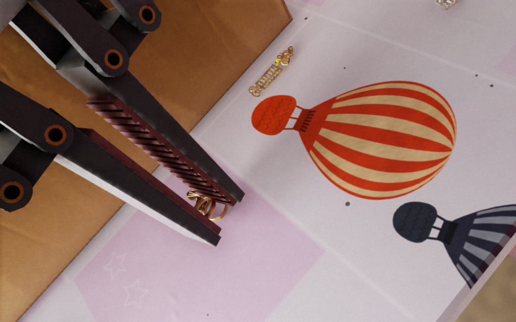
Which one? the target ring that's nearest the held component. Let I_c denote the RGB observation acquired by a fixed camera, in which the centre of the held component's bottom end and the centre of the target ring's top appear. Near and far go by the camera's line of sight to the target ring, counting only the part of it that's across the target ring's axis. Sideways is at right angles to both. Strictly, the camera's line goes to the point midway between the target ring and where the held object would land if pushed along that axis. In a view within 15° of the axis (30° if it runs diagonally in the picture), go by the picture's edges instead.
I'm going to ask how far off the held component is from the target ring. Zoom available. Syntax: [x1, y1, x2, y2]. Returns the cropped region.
[170, 190, 270, 290]
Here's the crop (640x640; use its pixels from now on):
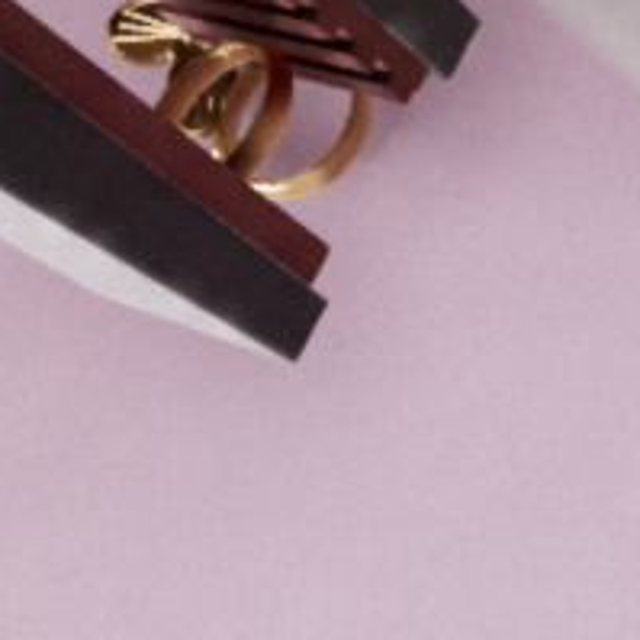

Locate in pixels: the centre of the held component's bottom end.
x=229, y=124

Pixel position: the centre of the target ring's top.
x=282, y=114

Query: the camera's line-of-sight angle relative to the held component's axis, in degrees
56.3

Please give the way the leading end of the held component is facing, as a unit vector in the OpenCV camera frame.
[0.59, 0.57, 0.57]

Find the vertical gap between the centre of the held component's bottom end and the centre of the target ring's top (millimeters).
11.0

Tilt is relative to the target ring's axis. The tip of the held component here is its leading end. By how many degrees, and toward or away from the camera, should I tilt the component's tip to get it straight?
15.9 degrees, away from the camera.

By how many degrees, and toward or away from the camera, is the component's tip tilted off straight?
15.9 degrees, toward the camera.

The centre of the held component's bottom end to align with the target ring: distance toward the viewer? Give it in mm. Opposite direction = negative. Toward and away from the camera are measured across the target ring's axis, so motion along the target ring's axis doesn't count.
-6.0

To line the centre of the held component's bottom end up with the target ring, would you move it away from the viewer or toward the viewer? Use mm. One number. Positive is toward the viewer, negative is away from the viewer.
-6.0

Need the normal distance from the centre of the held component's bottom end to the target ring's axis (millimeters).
6.6
